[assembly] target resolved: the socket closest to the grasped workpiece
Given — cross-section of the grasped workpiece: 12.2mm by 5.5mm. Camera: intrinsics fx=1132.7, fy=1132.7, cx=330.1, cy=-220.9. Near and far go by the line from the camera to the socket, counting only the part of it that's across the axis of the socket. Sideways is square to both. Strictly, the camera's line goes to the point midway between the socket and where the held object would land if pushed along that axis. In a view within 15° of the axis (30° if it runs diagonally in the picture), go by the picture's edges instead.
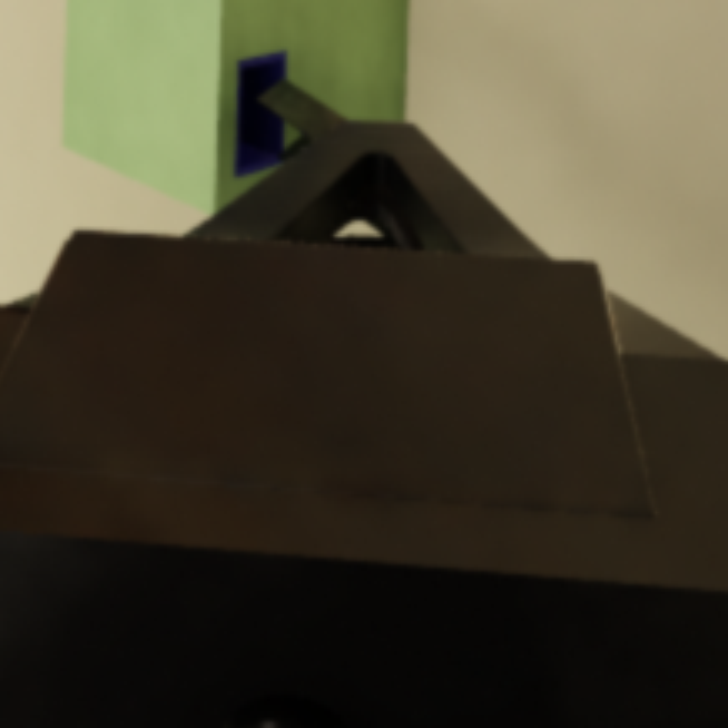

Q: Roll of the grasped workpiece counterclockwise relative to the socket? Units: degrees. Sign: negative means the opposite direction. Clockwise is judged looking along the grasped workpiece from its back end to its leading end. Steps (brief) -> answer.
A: Across its leading end, its midline runs from (267, 129) to (294, 107)
Matched to the socket, that would run from (266, 121) to (294, 115)
So it's rolled about 29° counterclockwise
Final answer: 29
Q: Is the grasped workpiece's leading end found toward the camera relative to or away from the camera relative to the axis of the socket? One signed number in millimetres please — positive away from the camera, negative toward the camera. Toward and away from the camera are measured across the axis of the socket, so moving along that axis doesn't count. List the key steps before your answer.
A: Leading end at (280, 118), socket at (261, 113)
Gap along the axis ≈ 4.0 mm
Pushed straight in, it lands at (263, 111)
Its miss has a component of 1.4 px away from the camera
Scale that way ≈ 4.51 px/mm
Offset = 1.4 / 4.51 = 0.3 mm
Final answer: 0.3
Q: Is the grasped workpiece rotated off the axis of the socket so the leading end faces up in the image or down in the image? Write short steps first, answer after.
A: Leading end at (280, 118)
10 mm back along its center line: (321, 146)
If it were straight, that would be at (327, 134)
The difference has a component of 13.5 px down in the image
At about 7.11 px/mm, that's 13.5 / 7.11 = 1.9 mm
Its back end leans asin(1.9 / 10) = 11° that way, so its leading end points up in the image
Final answer: up
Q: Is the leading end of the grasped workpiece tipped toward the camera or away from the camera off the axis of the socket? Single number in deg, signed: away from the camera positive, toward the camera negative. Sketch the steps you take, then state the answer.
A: Leading end at (280, 118)
10 mm back along its center line: (321, 146)
If it were straight, that would be at (327, 134)
The difference has a component of 0.5 px toward the camera
At about 4.51 px/mm, that's 0.5 / 4.51 = 0.1 mm
Its back end leans asin(0.1 / 10) = 1° that way, so its leading end points away from the camera
Final answer: 1
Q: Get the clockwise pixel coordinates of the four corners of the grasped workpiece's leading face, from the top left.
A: (256, 99), (284, 77), (304, 136), (277, 158)
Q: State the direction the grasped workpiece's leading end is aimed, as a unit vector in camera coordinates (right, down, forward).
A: [-0.64, -0.19, 0.75]
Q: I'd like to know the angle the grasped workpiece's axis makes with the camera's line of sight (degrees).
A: 47 deg
